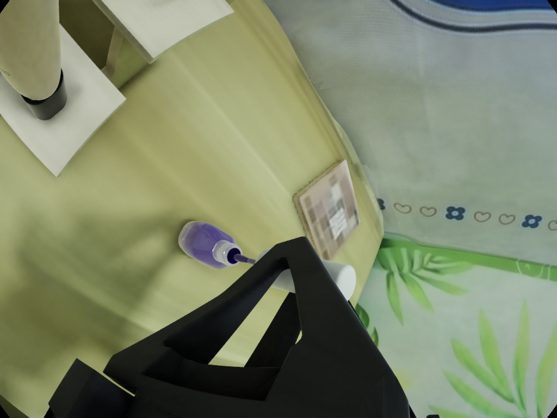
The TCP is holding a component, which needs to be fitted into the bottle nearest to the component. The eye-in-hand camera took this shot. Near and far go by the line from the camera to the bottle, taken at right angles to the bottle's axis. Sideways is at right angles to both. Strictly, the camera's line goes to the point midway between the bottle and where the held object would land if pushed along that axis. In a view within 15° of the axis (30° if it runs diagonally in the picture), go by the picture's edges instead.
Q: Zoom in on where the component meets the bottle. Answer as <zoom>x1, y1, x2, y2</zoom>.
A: <zoom>190, 230, 290, 330</zoom>
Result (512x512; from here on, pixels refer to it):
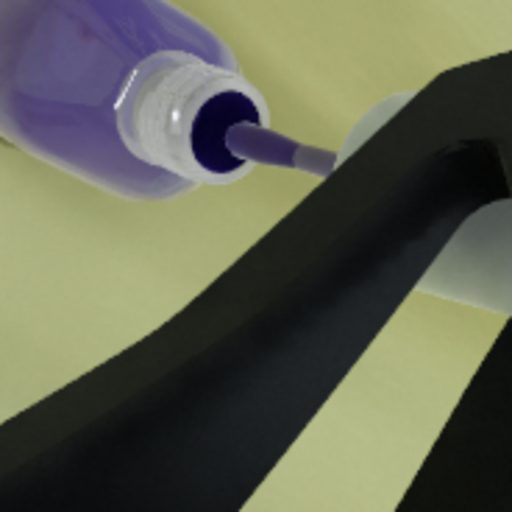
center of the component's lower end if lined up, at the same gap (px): (237, 137)
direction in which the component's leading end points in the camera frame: [-0.68, 0.00, 0.73]

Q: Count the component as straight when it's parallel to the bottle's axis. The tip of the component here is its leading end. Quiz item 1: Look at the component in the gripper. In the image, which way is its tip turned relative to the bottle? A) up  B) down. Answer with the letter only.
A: B

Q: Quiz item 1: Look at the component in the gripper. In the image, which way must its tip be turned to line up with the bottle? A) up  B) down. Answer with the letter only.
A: A
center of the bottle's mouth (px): (226, 132)

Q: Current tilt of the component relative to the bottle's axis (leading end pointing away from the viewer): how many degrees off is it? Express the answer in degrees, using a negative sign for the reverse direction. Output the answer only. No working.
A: 3

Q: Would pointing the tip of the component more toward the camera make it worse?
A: No
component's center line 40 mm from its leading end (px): (502, 211)
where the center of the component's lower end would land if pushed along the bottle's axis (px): (225, 133)
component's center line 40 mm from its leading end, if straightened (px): (506, 244)
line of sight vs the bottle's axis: 36 degrees
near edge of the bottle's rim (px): (195, 119)
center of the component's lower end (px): (236, 137)
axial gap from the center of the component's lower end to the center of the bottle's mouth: 2.1 mm
